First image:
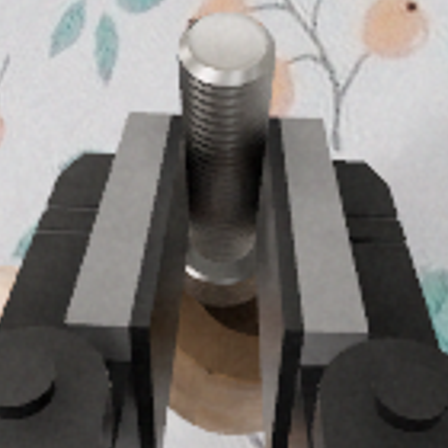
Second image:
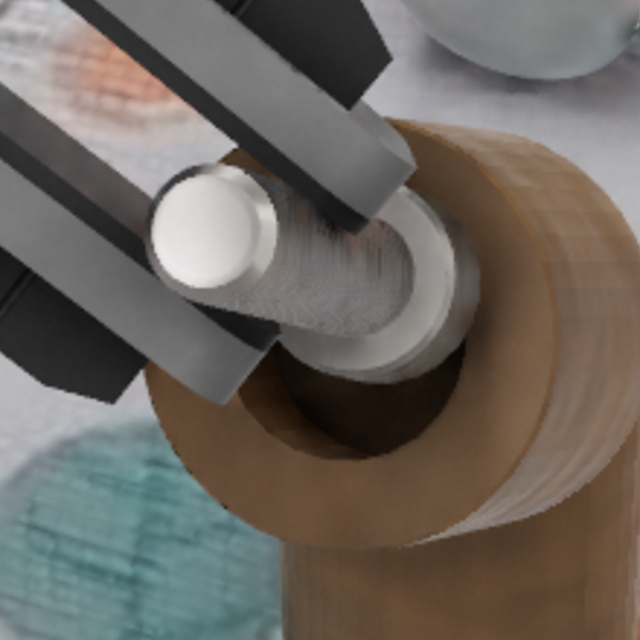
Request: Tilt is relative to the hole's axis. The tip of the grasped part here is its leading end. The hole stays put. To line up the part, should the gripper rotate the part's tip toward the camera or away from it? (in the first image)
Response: Rotate the tip 2.0° toward the camera.
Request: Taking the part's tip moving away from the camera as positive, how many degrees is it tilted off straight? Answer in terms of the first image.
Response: 2.0°
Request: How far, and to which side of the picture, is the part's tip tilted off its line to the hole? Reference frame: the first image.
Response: 4.9° to the right
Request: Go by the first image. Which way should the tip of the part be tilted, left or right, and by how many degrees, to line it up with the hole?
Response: Left, 4.9 degrees
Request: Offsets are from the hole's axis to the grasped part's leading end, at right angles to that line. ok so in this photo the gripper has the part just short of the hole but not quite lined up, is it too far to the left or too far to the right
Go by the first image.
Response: too far to the left
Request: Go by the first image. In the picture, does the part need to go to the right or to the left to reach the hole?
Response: It needs to go to the right.
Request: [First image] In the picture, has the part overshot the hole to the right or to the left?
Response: It has overshot to the left.
